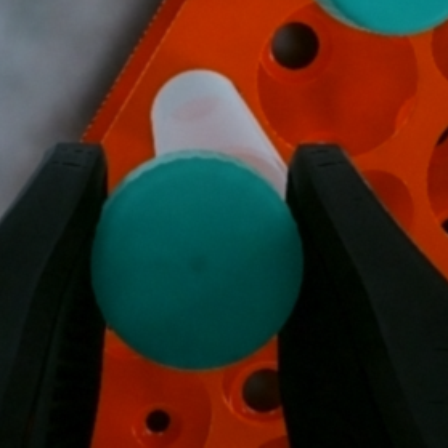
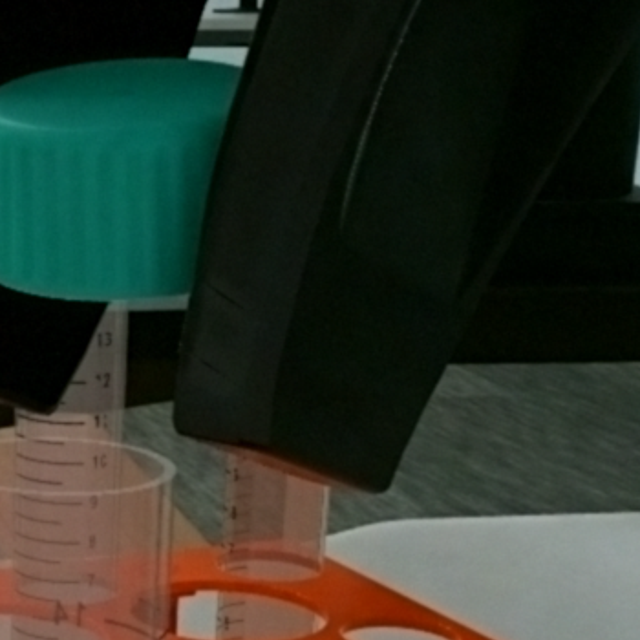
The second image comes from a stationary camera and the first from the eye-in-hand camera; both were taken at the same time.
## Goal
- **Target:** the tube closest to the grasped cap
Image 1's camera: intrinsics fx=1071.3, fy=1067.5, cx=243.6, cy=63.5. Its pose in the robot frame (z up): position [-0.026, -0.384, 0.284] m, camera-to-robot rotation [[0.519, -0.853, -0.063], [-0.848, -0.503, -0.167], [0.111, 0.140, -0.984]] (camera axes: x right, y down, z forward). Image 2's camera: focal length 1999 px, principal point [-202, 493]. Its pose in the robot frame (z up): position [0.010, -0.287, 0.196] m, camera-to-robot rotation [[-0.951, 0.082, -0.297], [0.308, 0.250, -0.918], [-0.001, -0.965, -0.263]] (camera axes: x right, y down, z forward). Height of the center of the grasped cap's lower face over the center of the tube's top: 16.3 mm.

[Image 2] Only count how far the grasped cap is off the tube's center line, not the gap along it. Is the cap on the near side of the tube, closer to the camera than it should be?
Yes
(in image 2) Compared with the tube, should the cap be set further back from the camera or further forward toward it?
Further back
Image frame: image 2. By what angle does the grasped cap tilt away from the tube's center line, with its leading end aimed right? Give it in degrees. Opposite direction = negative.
4
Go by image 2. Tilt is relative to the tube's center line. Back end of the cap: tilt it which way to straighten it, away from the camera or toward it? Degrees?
Away from the camera, 11°
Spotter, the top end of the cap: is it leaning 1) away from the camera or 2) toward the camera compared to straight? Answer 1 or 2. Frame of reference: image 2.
2
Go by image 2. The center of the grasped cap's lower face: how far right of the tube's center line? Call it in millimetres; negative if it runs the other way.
4.4
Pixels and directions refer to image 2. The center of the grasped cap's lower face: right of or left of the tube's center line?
right
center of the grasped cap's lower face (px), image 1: [194, 251]
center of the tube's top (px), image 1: [233, 214]
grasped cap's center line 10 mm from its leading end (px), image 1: [197, 264]
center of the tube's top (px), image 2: [57, 464]
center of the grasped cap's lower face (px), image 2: [129, 247]
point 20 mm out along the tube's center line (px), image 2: [67, 185]
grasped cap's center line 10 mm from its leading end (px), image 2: [124, 102]
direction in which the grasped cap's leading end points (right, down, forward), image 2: [0.10, 0.90, 0.42]
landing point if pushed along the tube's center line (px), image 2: [119, 480]
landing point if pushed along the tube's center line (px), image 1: [185, 208]
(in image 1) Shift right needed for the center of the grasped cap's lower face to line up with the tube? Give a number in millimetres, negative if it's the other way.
5.3
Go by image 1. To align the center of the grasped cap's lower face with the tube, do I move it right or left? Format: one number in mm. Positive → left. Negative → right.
-5.3
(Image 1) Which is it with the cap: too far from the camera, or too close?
Too close to the camera, 2.4 mm.
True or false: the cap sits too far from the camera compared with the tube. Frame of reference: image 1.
False
